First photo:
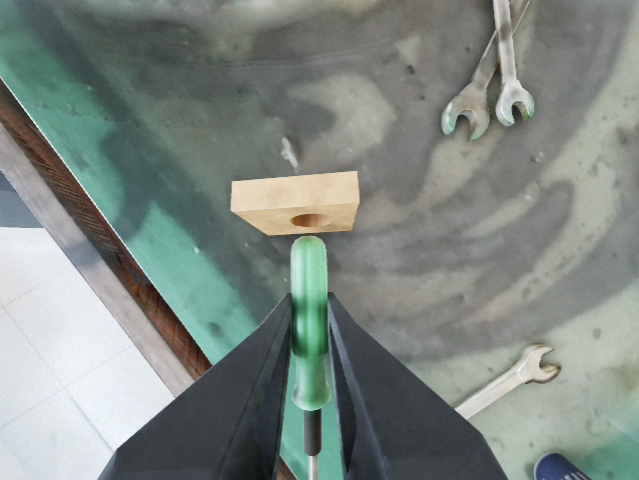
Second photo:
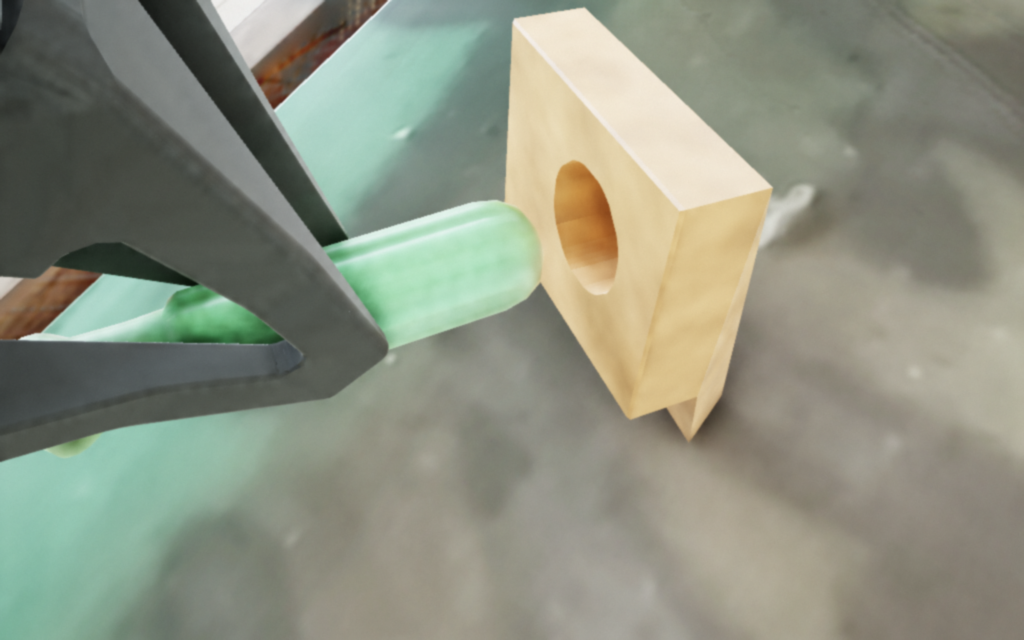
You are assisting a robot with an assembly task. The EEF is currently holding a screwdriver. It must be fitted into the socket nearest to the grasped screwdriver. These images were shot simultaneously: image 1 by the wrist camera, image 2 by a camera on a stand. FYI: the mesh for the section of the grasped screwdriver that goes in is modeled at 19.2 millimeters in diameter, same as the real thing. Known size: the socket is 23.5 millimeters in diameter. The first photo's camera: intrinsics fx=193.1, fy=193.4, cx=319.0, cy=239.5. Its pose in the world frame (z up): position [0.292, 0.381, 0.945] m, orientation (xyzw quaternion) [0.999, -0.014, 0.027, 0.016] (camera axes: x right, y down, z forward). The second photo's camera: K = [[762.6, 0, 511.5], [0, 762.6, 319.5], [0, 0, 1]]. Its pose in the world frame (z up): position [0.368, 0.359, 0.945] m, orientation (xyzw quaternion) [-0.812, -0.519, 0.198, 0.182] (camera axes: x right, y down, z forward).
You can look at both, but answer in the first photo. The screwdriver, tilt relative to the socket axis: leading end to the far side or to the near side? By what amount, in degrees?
near side, 6.0°
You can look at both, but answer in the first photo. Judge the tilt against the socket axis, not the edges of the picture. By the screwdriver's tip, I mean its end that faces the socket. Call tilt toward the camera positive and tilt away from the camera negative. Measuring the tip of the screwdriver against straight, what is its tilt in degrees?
+6.0°
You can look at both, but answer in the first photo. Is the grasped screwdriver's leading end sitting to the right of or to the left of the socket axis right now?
left
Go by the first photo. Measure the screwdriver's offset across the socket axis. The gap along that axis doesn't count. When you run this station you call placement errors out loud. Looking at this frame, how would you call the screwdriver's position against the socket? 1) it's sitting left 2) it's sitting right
1
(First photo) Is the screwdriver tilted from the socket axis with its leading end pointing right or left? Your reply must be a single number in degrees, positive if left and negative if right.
-0.6
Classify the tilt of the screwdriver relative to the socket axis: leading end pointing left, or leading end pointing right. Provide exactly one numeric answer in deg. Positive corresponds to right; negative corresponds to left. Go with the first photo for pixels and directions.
0.6
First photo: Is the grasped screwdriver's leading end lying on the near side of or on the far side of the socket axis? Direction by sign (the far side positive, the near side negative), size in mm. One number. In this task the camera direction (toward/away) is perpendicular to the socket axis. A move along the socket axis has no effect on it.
3
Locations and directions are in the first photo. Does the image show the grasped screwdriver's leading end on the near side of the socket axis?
no
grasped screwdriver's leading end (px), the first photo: [308, 236]
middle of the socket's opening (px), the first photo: [311, 221]
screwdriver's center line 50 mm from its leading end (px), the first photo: [310, 330]
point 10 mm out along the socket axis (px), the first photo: [312, 238]
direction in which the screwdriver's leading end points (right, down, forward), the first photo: [-0.03, -0.99, 0.11]
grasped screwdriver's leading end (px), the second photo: [536, 241]
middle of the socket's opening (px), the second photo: [583, 229]
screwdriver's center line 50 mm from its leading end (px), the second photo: [251, 332]
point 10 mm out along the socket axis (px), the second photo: [531, 242]
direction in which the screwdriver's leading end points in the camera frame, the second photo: [0.93, -0.31, 0.21]
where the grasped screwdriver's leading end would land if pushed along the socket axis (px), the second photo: [576, 231]
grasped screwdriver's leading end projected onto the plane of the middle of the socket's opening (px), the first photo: [308, 222]
